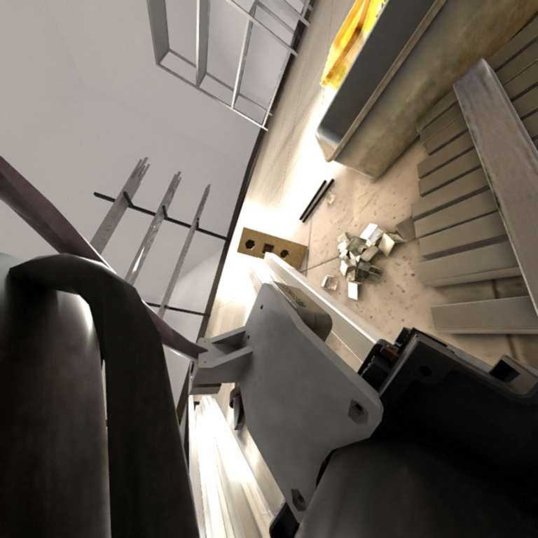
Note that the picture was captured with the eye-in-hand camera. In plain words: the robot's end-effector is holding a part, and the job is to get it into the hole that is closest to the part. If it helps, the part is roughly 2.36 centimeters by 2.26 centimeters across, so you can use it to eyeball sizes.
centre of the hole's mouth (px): [268, 249]
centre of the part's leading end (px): [268, 257]
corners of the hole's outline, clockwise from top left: [264, 242], [274, 245], [271, 256], [261, 253]
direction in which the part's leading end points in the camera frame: [-0.30, -0.32, 0.90]
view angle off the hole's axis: 17 degrees

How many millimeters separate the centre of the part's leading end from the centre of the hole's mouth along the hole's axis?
Unclear at this size: probably 22 to 68 mm. A closer look would settle it.
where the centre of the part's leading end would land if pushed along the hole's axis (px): [265, 255]
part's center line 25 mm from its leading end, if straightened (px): [271, 259]

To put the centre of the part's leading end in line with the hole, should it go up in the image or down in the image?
up

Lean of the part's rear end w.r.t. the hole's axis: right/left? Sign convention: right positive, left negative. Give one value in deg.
+3

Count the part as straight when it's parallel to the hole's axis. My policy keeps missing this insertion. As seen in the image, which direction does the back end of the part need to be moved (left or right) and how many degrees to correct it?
Left, 3 degrees

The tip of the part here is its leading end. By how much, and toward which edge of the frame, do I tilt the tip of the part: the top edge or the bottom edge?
4° toward the bottom edge

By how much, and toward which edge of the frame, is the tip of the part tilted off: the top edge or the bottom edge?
4° toward the top edge

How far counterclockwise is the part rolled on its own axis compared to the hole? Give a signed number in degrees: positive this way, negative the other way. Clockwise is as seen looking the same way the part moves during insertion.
+2
